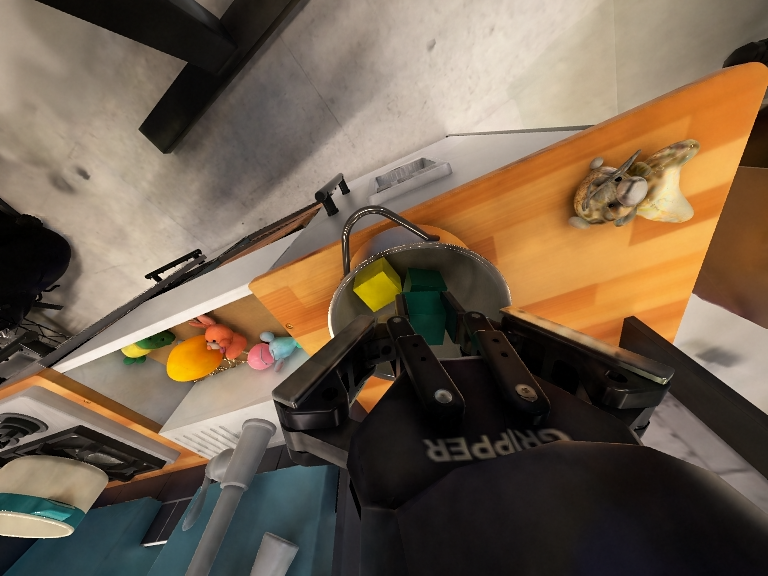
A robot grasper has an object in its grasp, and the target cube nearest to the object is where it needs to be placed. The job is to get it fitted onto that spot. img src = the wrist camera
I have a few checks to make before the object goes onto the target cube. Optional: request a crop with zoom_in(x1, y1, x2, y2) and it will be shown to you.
zoom_in(370, 240, 470, 340)
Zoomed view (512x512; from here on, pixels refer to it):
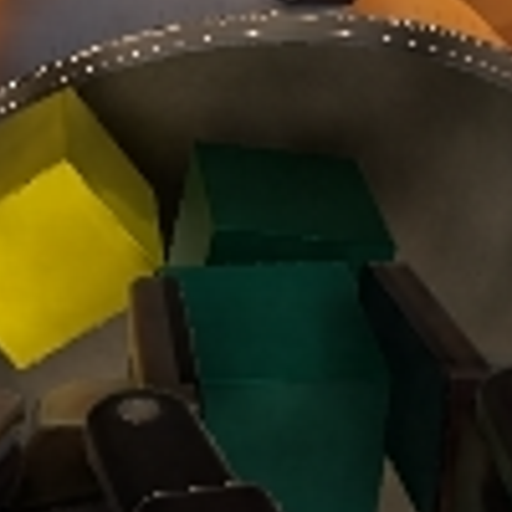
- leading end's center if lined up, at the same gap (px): (290, 330)
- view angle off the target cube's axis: 38°
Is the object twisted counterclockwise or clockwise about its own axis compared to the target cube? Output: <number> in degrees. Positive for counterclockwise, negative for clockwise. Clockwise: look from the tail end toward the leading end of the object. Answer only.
9
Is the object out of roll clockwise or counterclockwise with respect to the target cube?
counterclockwise
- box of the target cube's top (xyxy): [178, 226, 400, 392]
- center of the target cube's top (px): (285, 313)
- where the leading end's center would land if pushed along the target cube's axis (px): (241, 324)
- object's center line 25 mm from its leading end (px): (275, 445)
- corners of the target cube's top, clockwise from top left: (214, 226), (400, 246), (350, 392), (178, 375)
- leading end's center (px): (244, 341)
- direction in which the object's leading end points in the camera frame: [-0.04, -0.51, 0.86]
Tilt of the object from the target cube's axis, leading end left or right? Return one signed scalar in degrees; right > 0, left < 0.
-2
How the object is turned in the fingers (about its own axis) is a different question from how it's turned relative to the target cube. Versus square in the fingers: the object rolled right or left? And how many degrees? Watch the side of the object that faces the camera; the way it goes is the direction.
right, 1°
